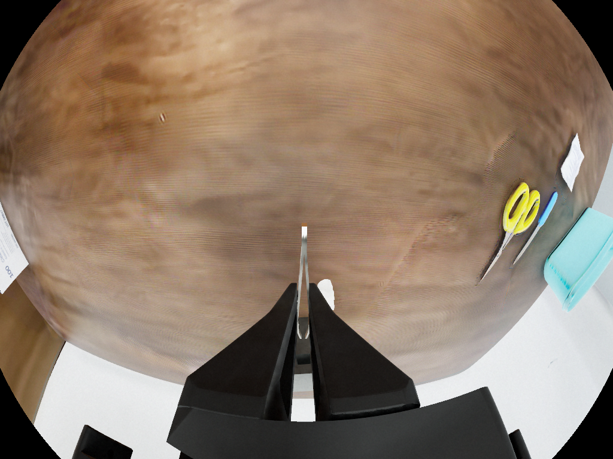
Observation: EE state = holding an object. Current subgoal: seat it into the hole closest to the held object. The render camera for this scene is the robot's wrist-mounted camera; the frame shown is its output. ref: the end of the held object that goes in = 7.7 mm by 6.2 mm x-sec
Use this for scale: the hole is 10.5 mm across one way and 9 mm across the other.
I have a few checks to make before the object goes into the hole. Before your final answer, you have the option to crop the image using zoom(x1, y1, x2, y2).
zoom(260, 290, 360, 390)
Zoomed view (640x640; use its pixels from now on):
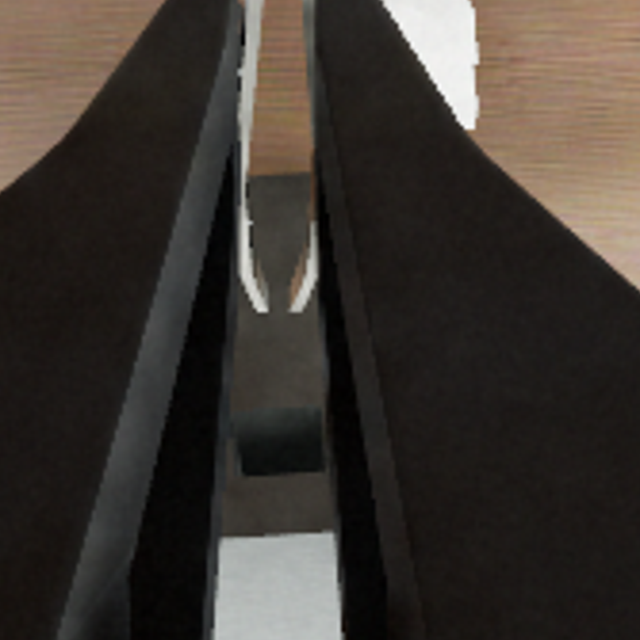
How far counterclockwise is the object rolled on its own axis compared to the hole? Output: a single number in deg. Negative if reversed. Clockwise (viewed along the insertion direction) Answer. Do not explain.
-2
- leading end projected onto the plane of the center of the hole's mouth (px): [296, 452]
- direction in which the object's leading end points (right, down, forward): [-0.01, 0.83, 0.56]
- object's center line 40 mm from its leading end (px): [279, 47]
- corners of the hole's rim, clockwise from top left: [230, 410], [319, 404], [325, 471], [233, 477]
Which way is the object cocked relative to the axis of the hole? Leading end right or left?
left
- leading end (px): [278, 300]
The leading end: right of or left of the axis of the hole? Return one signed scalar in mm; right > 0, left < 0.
2.0
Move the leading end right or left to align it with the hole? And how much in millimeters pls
left, 2.0 mm
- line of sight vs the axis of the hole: 25°
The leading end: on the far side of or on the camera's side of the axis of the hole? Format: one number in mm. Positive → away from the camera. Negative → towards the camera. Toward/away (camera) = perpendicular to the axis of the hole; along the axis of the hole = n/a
-1.8
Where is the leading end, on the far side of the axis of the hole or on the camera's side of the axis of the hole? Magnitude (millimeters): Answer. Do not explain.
camera's side, 1.8 mm
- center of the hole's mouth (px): [277, 441]
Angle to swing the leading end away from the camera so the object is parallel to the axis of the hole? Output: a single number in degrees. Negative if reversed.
-2
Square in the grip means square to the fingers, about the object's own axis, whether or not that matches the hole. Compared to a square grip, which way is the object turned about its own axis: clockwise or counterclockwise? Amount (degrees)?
counterclockwise, 1°
